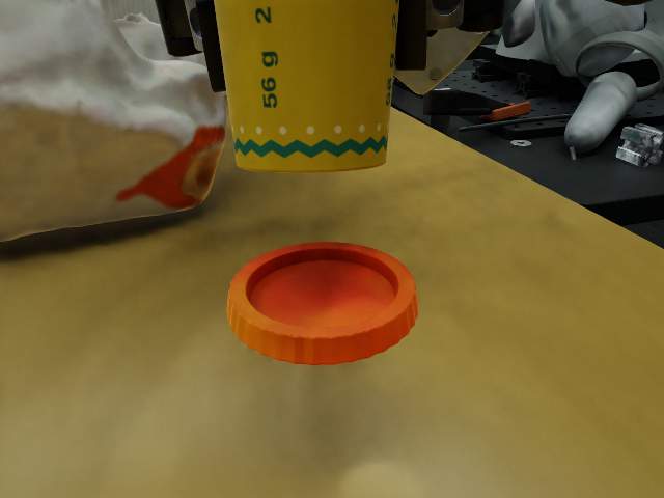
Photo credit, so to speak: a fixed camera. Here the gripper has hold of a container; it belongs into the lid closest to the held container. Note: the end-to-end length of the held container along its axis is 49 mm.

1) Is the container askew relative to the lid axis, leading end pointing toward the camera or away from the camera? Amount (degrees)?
12 deg toward
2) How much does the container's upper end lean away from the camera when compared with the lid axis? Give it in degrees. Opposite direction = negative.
12
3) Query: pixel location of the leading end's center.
(311, 164)
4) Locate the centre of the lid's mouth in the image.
(322, 282)
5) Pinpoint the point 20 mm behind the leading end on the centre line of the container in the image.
(309, 74)
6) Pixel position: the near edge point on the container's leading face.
(311, 173)
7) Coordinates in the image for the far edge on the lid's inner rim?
(320, 247)
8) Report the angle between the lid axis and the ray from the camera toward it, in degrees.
59
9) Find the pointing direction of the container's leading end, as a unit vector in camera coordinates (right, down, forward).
[0.02, 0.97, 0.26]
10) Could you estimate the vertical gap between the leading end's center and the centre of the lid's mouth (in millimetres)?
32.0
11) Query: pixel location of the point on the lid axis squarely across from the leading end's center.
(318, 164)
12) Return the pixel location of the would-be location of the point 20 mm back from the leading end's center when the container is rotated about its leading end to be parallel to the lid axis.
(308, 75)
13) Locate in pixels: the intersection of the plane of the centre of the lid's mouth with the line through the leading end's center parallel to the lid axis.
(316, 282)
